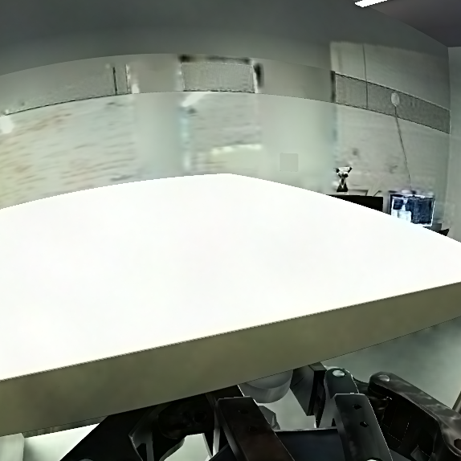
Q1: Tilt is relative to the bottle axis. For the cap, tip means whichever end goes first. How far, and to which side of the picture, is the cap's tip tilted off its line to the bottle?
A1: 3° to the left
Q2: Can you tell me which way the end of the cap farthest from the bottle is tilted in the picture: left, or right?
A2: Right
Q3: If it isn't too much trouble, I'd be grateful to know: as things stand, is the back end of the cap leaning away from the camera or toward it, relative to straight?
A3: Toward
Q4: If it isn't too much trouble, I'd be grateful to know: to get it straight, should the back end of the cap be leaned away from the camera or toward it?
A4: Away
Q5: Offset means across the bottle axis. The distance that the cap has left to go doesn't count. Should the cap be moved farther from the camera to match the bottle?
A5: No
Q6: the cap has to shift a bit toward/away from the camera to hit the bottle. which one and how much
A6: toward, 4 mm
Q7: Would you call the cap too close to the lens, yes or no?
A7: No
